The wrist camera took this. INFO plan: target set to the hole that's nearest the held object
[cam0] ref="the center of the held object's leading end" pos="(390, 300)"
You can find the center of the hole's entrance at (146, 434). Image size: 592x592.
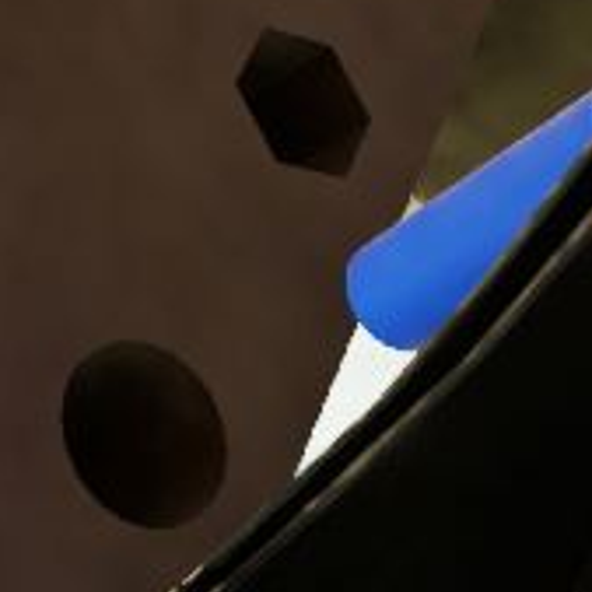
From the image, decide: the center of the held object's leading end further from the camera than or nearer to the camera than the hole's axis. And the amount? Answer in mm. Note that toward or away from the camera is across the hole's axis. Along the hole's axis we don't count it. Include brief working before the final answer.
Leading end at (390, 300), hole at (146, 434)
Gap along the axis ≈ 20.9 mm
Pushed straight in, it lands at (161, 416)
Its miss has a component of 21.3 px further from the camera
Scale that way ≈ 13.44 px/mm
Offset = 21.3 / 13.44 = 1.6 mm
Answer: 1.6 mm further
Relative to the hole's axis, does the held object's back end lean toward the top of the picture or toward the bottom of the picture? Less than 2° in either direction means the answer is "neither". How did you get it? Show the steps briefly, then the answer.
Leading end at (390, 300)
10 mm back along its center line: (510, 223)
If it were straight, that would be at (517, 235)
The difference has a component of 13.9 px toward the top of the picture
At about 19.63 px/mm, that's 13.9 / 19.63 = 0.7 mm
Its back end leans asin(0.7 / 10) = 4° that way, so its leading end points toward the bottom of the picture
Answer: up
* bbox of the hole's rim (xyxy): [62, 341, 226, 529]
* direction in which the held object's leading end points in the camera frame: [-0.68, 0.41, 0.61]
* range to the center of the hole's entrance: 14.1 cm
